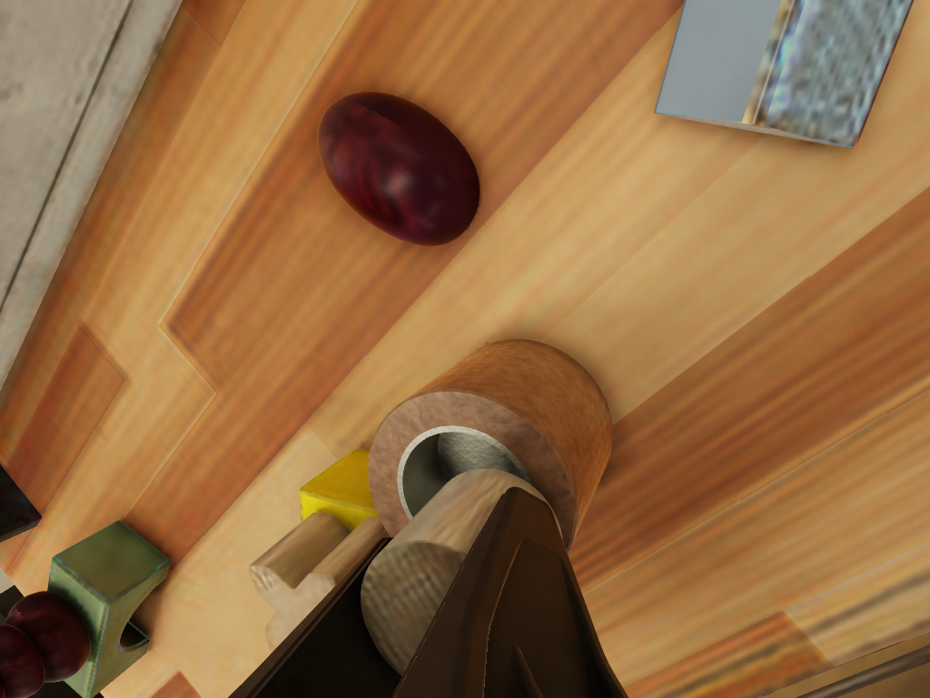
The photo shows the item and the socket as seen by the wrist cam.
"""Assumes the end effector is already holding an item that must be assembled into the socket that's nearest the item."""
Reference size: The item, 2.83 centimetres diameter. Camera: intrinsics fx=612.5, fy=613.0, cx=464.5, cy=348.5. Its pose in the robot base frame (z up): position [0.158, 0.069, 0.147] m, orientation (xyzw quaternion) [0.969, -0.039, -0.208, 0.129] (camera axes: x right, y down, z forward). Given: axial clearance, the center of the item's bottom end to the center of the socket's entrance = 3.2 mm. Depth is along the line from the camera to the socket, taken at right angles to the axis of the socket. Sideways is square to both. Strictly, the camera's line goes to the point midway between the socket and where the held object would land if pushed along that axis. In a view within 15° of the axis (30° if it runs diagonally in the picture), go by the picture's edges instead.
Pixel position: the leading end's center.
(495,532)

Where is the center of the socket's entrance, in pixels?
(463,496)

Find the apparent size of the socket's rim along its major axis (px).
141 px

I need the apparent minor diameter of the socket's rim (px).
112 px

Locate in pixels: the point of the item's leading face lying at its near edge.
(532,484)

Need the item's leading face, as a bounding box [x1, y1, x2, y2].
[432, 467, 563, 595]

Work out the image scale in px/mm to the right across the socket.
4.7

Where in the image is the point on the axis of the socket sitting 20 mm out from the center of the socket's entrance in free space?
(421,548)

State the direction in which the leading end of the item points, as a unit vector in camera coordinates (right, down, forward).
[0.36, -0.20, 0.91]

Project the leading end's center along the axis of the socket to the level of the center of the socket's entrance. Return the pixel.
(500,524)

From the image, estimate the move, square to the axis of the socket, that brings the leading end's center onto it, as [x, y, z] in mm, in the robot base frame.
[-7.6, 5.8, 0.0]

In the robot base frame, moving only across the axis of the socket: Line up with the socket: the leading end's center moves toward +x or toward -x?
-x

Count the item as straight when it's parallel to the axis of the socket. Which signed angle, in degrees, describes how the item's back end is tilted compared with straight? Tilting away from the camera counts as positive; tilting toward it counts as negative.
-4°

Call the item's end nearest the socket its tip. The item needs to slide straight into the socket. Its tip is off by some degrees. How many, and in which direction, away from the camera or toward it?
4 degrees, away from the camera.

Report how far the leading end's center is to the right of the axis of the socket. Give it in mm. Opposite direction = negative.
9.6

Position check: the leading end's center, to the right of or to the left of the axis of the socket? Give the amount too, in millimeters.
right, 9.6 mm

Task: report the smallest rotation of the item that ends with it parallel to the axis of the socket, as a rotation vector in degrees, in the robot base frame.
[4, -2, 0]
